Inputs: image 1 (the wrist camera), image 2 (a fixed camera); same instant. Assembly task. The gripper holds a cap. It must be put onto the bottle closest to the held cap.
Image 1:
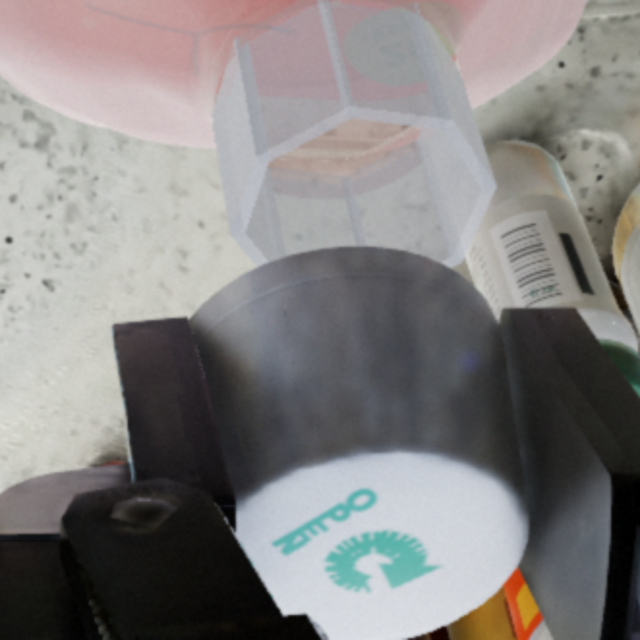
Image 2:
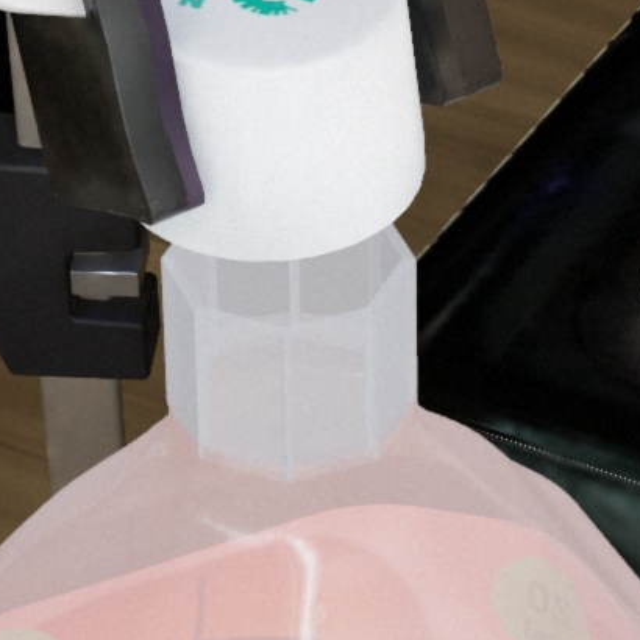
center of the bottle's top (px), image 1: [362, 211]
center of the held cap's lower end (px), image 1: [333, 367]
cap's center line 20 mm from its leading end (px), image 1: [362, 526]
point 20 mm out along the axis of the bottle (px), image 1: [395, 348]
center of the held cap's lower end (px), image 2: [269, 169]
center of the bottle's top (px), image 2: [287, 258]
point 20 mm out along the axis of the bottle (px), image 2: [284, 108]
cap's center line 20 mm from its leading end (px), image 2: [264, 14]
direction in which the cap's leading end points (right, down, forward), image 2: [0.06, 0.79, 0.61]
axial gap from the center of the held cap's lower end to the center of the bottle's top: 1.72 cm
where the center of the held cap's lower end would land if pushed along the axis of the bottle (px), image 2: [273, 298]
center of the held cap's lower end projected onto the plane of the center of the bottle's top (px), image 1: [309, 250]
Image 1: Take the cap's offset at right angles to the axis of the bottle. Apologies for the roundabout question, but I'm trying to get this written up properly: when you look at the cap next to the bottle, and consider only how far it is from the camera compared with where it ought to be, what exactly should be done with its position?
Move it closer to the camera
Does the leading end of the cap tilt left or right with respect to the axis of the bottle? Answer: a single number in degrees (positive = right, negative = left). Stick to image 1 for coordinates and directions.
1
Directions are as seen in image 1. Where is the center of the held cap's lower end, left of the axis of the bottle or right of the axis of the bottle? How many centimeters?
left, 0.62 cm
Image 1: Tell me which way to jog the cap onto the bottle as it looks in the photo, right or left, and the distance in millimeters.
Right, 6.2 millimeters
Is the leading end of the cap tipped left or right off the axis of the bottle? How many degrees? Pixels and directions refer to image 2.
0°
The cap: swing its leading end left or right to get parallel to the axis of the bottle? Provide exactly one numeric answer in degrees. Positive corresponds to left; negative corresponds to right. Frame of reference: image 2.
0
